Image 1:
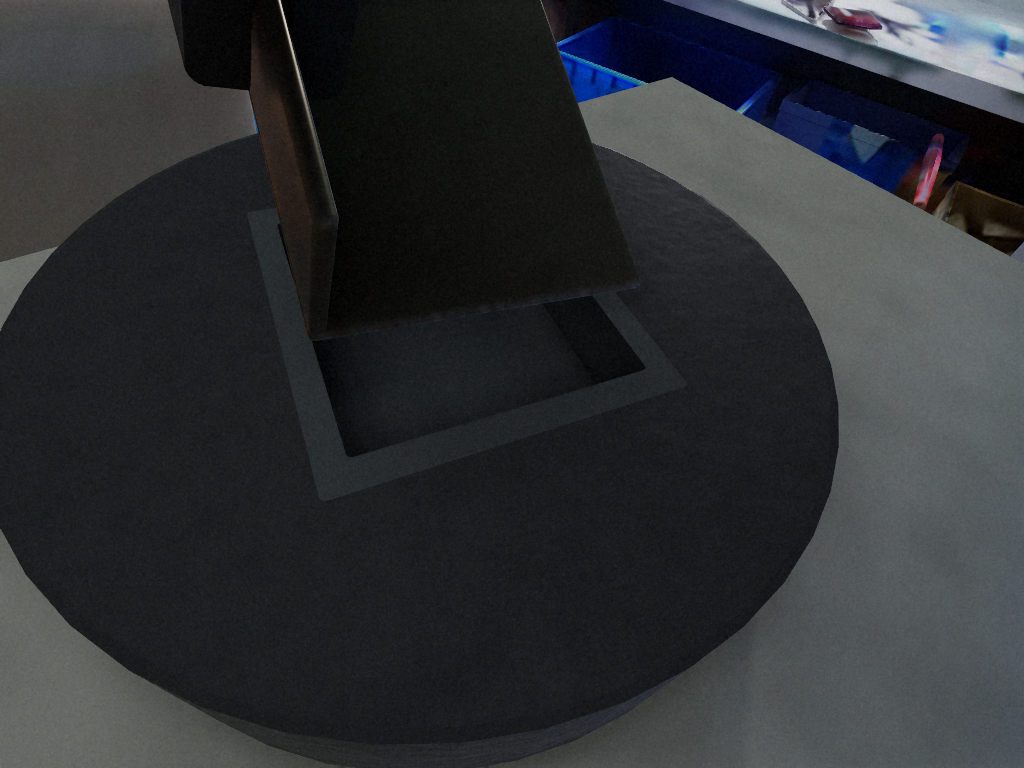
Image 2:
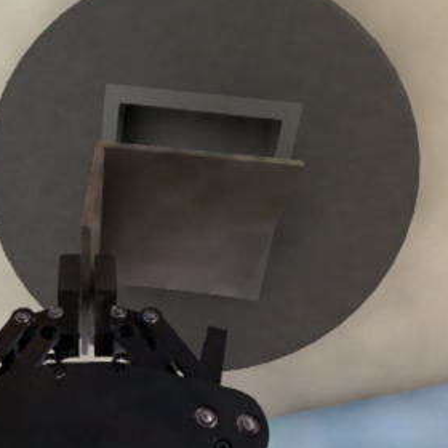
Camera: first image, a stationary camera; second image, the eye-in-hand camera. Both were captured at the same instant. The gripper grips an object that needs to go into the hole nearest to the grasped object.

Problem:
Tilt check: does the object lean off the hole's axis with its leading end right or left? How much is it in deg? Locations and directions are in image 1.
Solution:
13° left

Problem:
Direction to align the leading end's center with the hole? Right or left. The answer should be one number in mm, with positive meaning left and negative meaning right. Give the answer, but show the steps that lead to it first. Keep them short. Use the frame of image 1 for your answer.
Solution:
Leading end at (439,136), hole at (448,291)
Gap along the axis ≈ 42.4 mm
Pushed straight in, it lands at (440,291)
Its miss has a component of 8.2 px left
Scale that way ≈ 3.76 px/mm
Offset = 8.2 / 3.76 = 2.2 mm
Answer: -2.2

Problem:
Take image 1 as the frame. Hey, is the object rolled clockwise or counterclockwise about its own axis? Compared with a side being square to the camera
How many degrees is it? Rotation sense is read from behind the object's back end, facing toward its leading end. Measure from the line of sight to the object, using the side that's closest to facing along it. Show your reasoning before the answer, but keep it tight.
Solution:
Across its leading end, its midline runs from (260,141) to (581,132)
Square to the camera, that would run from (267,60) to (587,202)
So it's rolled about 31° counterclockwise
Answer: 31° counterclockwise

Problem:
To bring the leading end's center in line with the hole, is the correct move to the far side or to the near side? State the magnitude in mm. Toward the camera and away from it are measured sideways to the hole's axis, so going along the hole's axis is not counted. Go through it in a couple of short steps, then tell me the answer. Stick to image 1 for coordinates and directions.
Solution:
Image 1: leading end at (439,136), hole at (448,291)
Image 2: leading end at (180,227), hole at (185,198)
Let g be the gap along the axis, d the offset away from image 1's camera, and s the offset to the right in image 1
s ≈ -2.2 mm
In image 1 it looks 31.8 mm out along the axis: 0.75 g + 0.66 d + 0.01 s = 31.8
In image 2 it looks 11.8 mm out along the axis: 0.3 g - 0.85 d + 0.44 s = 11.8
Solving: g = 42.5 mm, d = 0.0 mm
Answer: 0.0 mm

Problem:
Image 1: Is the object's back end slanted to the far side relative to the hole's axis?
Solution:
No

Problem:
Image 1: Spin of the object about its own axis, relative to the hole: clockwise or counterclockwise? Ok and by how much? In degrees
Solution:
1° clockwise
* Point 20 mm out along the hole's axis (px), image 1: (449,227)
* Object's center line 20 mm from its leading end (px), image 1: (464,62)
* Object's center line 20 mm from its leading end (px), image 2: (181,267)
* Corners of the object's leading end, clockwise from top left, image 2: (97,139), (303,159), (242,292), (92,276)
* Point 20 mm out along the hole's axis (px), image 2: (185,211)
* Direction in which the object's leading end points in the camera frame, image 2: [0.10, -0.72, 0.69]
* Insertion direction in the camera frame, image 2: [0.16, -0.33, 0.93]
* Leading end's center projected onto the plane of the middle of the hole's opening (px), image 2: (181,196)

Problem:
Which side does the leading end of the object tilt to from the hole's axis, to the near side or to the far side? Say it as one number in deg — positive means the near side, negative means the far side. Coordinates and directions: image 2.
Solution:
27

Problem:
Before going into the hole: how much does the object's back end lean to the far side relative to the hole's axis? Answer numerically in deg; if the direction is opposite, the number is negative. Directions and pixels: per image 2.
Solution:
27
